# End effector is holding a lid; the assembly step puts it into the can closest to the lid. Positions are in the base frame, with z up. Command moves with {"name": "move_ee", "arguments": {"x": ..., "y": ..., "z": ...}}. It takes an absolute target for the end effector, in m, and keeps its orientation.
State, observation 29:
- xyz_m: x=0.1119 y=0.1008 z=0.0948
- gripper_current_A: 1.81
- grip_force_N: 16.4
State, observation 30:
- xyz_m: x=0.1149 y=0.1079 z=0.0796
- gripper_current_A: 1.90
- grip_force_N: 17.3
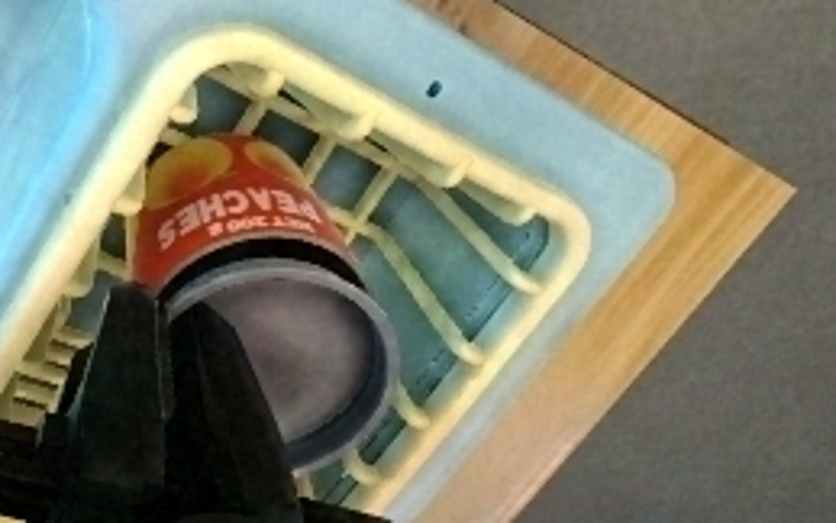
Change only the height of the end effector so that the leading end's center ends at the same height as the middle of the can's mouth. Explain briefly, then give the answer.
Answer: Now at x=0.1149 y=0.1079 z=0.0796
Move by x=0.0000 y=0.0000 z=-0.0032
x: 0.1149 + 0.0000 = 0.1149
y: 0.1079 + 0.0000 = 0.1079
z: 0.0796 - 0.0032 = 0.0764
So: {"name": "move_ee", "arguments": {"x": 0.1149, "y": 0.1079, "z": 0.0764}}
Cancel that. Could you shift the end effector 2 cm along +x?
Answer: {"name": "move_ee", "arguments": {"x": 0.1349, "y": 0.1079, "z": 0.0796}}
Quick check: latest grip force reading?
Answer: 17.3 N
